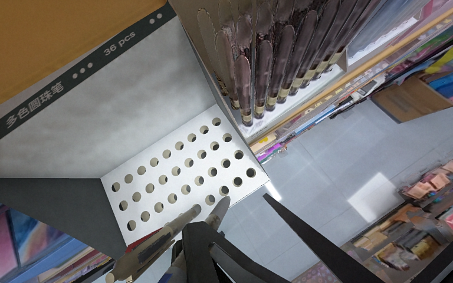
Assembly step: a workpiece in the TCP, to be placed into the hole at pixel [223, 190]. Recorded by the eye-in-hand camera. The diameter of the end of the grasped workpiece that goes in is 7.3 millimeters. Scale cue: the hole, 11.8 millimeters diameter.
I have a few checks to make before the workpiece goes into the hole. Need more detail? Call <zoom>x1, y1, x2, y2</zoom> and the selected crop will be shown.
<zoom>180, 150, 280, 250</zoom>
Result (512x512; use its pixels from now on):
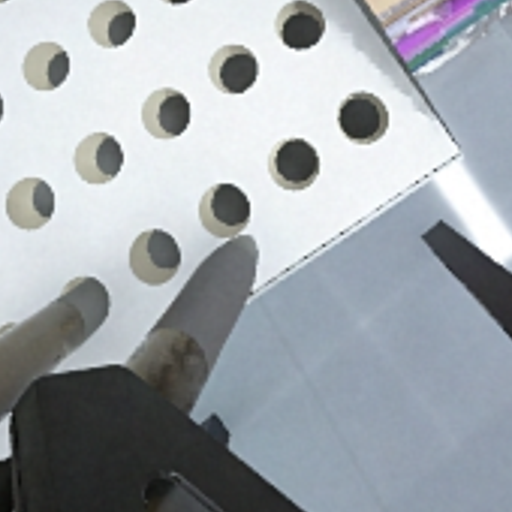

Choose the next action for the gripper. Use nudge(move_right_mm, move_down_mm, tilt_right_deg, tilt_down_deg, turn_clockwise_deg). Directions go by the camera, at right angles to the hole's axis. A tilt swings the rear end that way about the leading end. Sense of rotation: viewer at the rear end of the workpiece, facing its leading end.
nudge(-6.7, -4.7, 8, -12, 0)
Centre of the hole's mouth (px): (224, 210)
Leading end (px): (249, 240)
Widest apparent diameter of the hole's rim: 55 px
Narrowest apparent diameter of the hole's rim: 52 px
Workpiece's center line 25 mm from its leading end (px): (217, 291)
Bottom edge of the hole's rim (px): (224, 238)
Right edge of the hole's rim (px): (251, 210)
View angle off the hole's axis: 9°
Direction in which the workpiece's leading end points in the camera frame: [0.24, 0.00, 0.97]
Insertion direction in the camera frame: [0.11, 0.22, 0.97]
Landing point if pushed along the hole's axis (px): (254, 232)
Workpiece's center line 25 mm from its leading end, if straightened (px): (236, 260)
